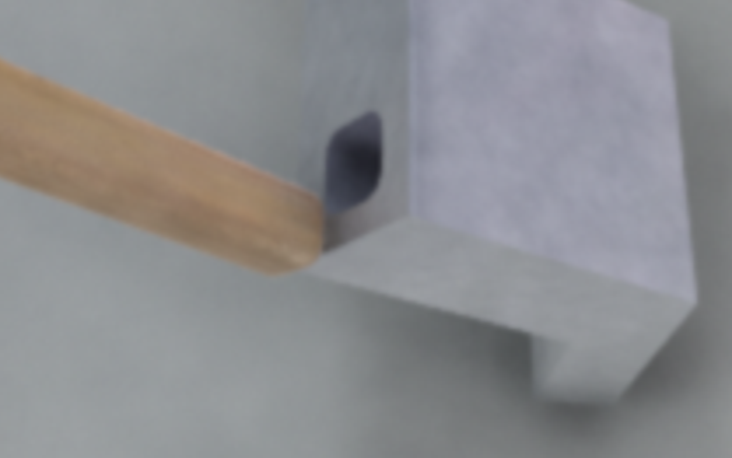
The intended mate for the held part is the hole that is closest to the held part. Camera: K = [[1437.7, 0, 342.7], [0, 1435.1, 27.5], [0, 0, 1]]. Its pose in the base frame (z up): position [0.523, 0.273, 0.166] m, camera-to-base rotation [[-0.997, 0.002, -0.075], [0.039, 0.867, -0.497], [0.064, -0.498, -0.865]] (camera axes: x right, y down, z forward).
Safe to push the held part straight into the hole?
No. Tilt the held part's back end 5 degrees down in the image and 8 degrees away from the camera, pivoting on its leading end. Shift the held part 8 mm up in the image and 3 mm toward the camera. Then push it straight in.
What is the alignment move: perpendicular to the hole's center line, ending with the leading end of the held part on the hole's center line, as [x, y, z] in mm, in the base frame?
[-3.6, -5.5, 5.1]
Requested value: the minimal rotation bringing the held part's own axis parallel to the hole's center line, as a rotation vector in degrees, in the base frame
[0, 9, 0]
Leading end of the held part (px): (302, 239)
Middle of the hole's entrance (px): (352, 163)
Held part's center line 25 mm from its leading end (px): (78, 150)
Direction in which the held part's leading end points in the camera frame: [0.70, 0.37, 0.61]
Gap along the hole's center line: 1 mm
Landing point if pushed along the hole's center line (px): (312, 241)
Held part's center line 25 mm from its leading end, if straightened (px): (51, 168)
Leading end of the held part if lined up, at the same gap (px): (343, 160)
